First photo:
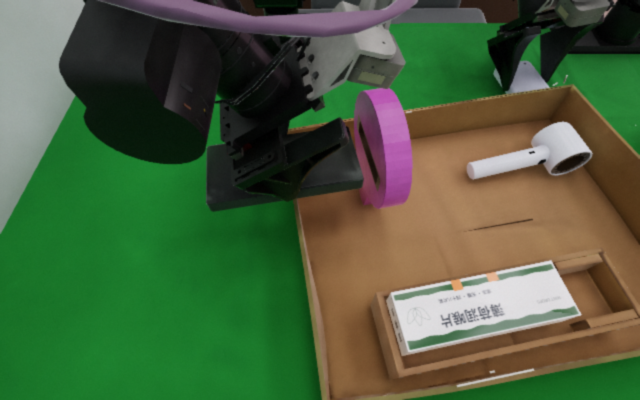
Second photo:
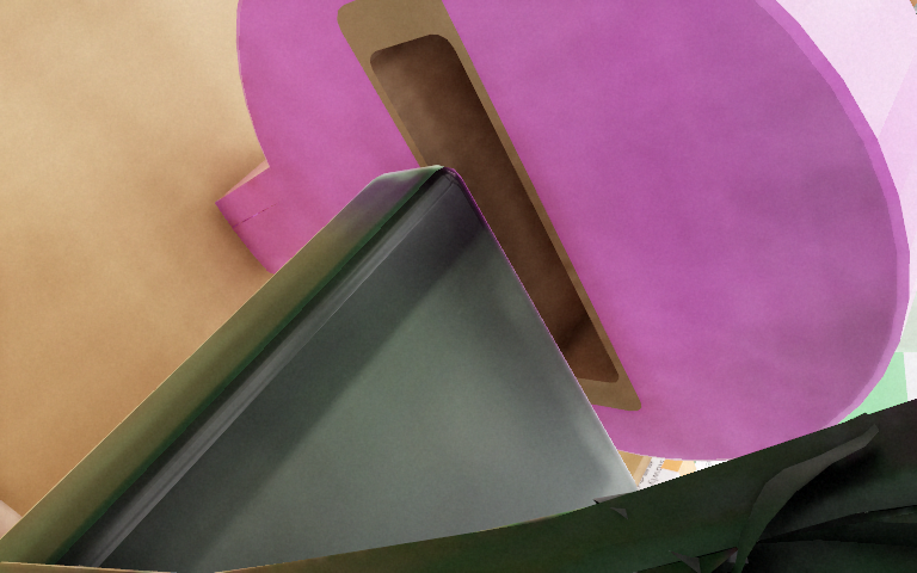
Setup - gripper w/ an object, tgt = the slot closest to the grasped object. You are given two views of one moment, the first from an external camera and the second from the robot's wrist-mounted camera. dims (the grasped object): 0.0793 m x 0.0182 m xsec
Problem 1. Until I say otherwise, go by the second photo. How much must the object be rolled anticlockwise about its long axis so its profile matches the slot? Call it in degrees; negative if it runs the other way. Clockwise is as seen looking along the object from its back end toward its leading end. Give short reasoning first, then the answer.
Across its leading end, its midline runs from (419, 164) to (607, 480)
Matched to the slot, that would run from (424, 163) to (602, 479)
So it's rolled about 2° anticlockwise
=> -2
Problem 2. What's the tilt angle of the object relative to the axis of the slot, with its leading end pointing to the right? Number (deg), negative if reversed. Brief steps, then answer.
Leading end at (526, 344)
30 mm back along its center line: (431, 479)
If it were straight, that would be at (432, 480)
The difference has a component of 1.5 px to the left
At about 6.44 px/mm, that's 1.5 / 6.44 = 0.2 mm
Its back end leans asin(0.2 / 30) = 0° that way
=> 0
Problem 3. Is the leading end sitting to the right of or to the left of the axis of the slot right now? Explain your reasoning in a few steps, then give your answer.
Leading end at (526, 344), slot at (505, 235)
Gap along the axis ≈ 17.4 mm
Pushed straight in, it lands at (571, 279)
Its miss has a component of 79.7 px to the right
Scale that way ≈ 5.24 px/mm
Offset = 79.7 / 5.24 = 15.2 mm
=> right
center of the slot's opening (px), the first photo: (367, 151)
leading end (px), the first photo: (355, 155)
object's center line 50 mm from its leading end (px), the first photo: (311, 162)
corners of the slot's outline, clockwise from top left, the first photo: (359, 119), (378, 174), (375, 185), (358, 131)
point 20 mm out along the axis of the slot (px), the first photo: (350, 154)
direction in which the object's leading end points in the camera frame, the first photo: [0.99, -0.16, 0.07]
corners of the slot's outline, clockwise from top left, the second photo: (363, 54), (444, 29), (623, 384), (546, 373)
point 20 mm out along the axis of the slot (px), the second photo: (448, 305)
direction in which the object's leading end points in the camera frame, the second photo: [0.55, -0.66, 0.52]
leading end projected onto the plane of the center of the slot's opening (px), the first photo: (371, 153)
